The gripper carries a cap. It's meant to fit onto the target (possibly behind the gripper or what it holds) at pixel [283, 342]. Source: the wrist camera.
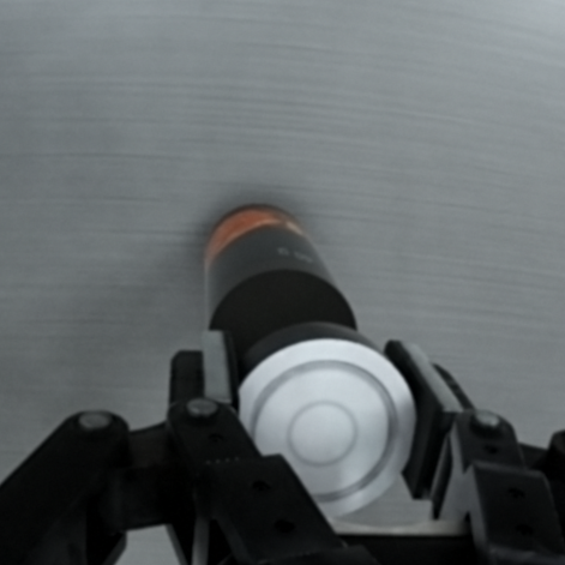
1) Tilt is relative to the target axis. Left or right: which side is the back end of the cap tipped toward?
Right

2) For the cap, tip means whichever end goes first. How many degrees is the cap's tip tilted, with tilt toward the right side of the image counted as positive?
-2.6°

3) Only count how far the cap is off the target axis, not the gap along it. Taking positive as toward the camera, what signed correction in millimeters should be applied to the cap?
+2.4 mm

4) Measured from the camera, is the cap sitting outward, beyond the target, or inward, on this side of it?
Outward

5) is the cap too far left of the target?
no

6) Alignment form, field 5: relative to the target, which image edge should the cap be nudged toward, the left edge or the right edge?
Left edge

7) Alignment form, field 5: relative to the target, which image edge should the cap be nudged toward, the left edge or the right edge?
Left edge

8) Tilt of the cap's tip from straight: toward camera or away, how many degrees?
Away, 5.1°
